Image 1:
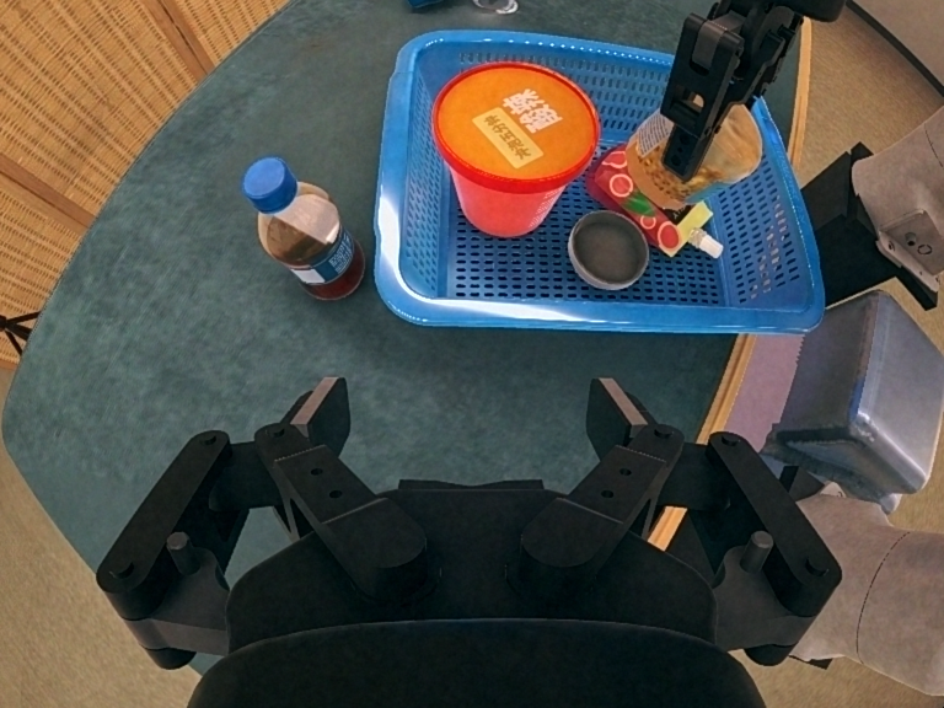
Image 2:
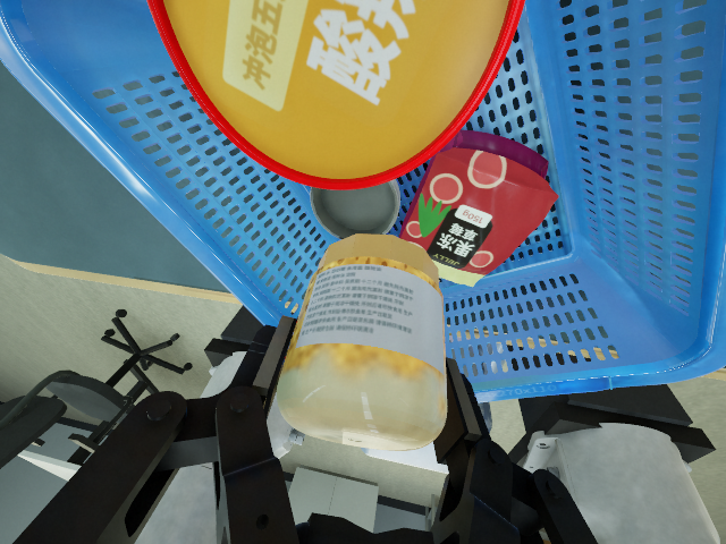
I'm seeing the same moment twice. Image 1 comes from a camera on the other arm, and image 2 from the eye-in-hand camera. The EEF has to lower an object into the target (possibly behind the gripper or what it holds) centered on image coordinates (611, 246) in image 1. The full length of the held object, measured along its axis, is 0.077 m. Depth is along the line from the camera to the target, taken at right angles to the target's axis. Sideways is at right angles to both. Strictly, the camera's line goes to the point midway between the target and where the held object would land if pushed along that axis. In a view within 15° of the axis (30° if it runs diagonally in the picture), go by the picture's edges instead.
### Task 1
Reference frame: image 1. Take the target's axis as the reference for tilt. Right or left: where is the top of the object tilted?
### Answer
right
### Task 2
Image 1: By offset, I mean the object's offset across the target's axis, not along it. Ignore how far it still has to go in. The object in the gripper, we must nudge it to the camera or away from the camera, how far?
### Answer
To the camera, 31.5 mm.
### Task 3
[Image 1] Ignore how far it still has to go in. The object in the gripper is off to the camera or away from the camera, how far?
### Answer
Away from the camera, 31.5 mm.
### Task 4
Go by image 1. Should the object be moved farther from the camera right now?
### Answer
No
